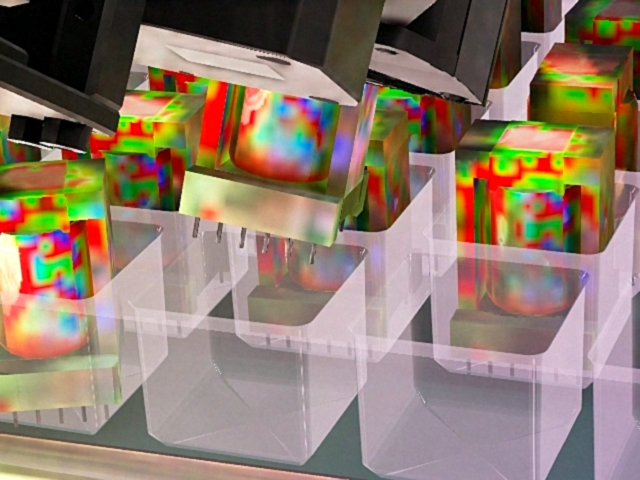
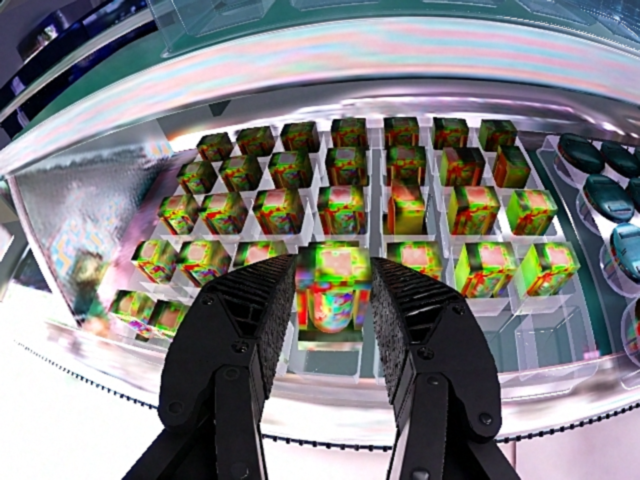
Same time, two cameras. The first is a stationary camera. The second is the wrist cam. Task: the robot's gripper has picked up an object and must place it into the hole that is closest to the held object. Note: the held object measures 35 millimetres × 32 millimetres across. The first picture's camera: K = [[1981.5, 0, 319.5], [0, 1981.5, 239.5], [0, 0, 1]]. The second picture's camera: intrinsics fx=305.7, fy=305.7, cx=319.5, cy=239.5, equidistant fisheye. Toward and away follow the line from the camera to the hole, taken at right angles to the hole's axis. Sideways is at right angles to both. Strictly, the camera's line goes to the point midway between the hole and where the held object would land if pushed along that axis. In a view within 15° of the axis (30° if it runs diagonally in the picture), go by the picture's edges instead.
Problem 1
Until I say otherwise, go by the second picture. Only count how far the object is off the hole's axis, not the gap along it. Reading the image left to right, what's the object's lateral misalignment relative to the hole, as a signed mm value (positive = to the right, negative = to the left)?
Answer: +5 mm
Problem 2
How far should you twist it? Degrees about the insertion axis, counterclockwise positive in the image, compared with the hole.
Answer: -8
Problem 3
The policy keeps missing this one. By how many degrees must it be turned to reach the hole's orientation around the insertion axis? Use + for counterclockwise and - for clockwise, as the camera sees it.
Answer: -8°
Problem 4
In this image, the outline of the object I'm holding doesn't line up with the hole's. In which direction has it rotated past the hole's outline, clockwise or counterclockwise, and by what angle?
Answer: Counterclockwise, 8°.
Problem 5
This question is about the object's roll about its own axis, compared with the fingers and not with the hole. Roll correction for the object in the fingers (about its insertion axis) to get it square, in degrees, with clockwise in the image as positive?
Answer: 2°
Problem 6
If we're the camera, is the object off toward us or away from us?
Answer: away from us
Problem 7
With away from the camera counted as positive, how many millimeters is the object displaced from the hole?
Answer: 3 mm
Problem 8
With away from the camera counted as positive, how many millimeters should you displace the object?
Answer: -3 mm
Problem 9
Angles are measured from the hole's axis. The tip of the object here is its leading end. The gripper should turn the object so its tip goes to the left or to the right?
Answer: So the tip goes to the right.
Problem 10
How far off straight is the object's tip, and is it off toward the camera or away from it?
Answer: 6°, toward the camera
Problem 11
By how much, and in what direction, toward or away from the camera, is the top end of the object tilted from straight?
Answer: 6° away from the camera
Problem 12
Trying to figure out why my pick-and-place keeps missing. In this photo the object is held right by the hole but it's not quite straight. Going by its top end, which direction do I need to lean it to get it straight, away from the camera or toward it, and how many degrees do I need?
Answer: Toward the camera, 6°
